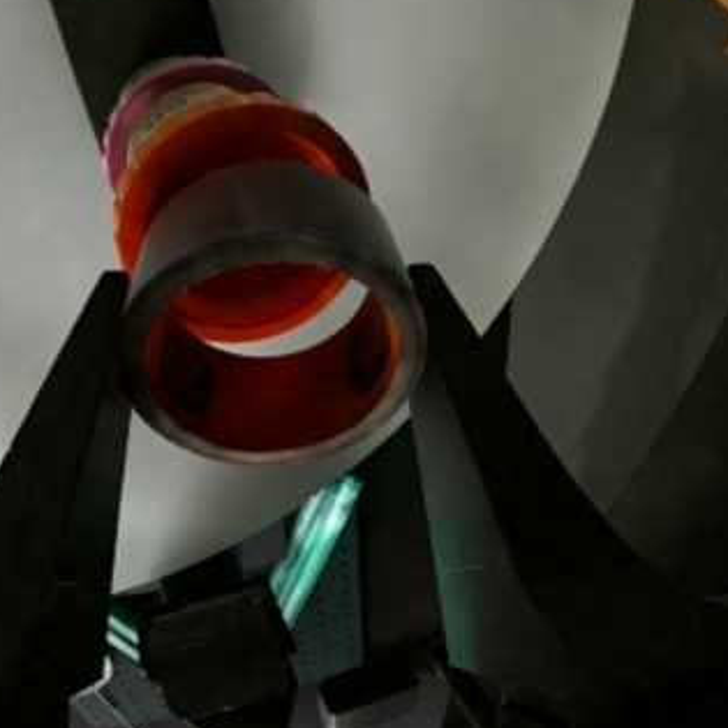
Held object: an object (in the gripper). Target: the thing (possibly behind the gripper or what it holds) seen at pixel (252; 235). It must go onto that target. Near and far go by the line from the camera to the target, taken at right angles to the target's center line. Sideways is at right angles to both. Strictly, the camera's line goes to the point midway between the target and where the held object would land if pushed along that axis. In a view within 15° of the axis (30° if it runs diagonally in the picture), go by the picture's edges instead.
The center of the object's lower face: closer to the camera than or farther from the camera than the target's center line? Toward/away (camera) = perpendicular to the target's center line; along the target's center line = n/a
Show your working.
Leading end at (267, 276), target at (252, 235)
Gap along the axis ≈ 7.3 mm
Pushed straight on, it lands at (256, 259)
Its miss has a component of 22.5 px farther from the camera
Scale that way ≈ 4.59 px/mm
Offset = 22.5 / 4.59 = 4.9 mm
Final answer: Farther
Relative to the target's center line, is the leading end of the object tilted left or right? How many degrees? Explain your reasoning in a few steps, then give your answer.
Leading end at (267, 276)
20 mm back along its center line: (273, 346)
If it were straight, that would be at (305, 335)
The difference has a component of 33.0 px left
At about 6.52 px/mm, that's 33.0 / 6.52 = 5.1 mm
Its tail end leans asin(5.1 / 20) = 15° that way, so its leading end points right
Final answer: Right, 15°
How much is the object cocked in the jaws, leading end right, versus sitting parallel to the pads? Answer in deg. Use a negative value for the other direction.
0
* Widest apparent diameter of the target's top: 263 px
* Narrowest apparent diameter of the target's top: 230 px
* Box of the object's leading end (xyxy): [138, 159, 394, 372]
